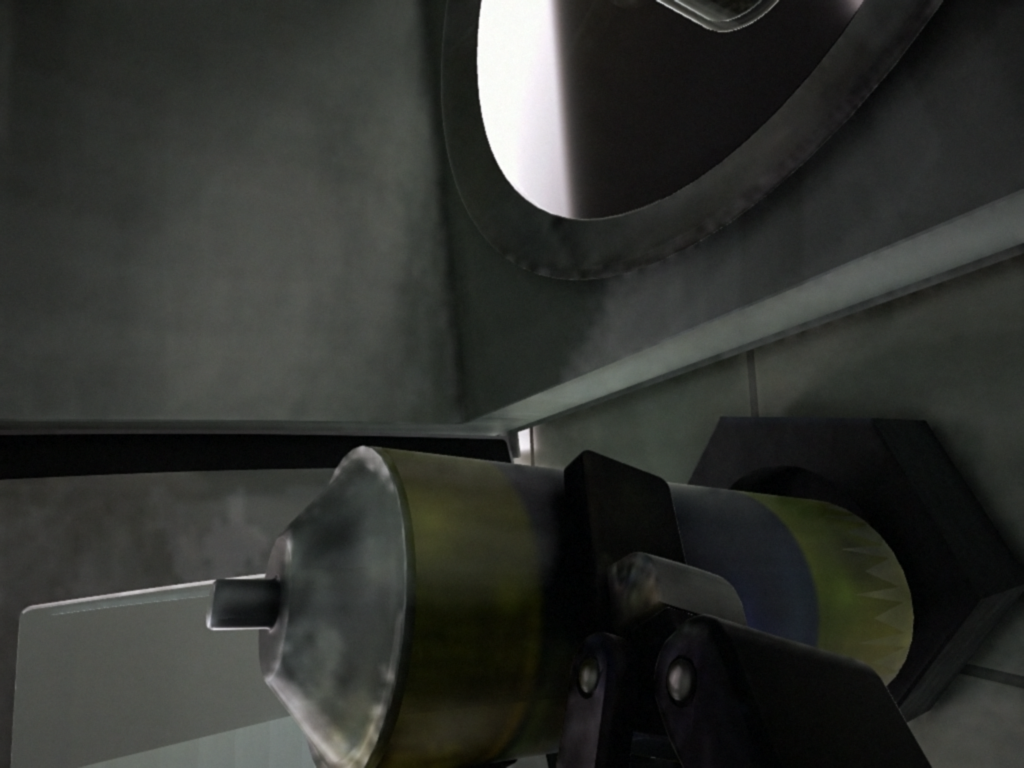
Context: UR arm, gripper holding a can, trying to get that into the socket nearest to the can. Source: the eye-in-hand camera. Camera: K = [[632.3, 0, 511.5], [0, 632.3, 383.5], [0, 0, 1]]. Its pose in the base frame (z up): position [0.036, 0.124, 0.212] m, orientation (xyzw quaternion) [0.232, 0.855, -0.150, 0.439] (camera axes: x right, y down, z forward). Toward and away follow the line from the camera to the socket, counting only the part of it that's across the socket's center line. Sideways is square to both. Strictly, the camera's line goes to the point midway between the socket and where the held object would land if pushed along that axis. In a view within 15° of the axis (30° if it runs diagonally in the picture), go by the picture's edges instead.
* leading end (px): (811, 597)
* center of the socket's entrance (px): (787, 559)
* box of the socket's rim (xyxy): [710, 466, 885, 658]
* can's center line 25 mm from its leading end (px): (757, 597)
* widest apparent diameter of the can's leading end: 213 px
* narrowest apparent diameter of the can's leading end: 172 px
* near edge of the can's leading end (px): (908, 579)
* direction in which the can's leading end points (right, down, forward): [0.84, 0.17, 0.51]
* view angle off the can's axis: 33 degrees
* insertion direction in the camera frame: [0.82, 0.05, 0.57]
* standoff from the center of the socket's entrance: 15.2 mm
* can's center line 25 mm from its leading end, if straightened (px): (761, 609)
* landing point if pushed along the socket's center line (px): (838, 590)
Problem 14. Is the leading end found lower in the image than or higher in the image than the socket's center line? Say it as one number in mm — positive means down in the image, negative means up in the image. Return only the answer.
12.4
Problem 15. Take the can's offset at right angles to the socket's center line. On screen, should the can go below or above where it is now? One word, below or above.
above
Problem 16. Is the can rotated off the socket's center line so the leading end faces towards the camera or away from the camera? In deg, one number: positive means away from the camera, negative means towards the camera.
0
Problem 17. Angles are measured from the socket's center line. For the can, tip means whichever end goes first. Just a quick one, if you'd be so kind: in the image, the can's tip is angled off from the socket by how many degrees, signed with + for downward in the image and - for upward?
+7°
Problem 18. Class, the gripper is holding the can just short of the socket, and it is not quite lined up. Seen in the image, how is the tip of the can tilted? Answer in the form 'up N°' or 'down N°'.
down 7°
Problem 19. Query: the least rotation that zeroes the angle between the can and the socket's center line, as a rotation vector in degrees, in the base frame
[-7, 1, 0]
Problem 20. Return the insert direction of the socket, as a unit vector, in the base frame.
[0.00, 0.00, -1.00]
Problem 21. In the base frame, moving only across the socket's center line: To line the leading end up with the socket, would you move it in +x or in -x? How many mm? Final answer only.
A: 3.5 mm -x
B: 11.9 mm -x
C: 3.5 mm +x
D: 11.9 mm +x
D
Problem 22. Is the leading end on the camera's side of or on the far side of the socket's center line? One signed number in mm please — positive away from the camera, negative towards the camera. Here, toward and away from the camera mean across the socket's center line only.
-13.6
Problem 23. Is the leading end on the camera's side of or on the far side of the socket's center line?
camera's side
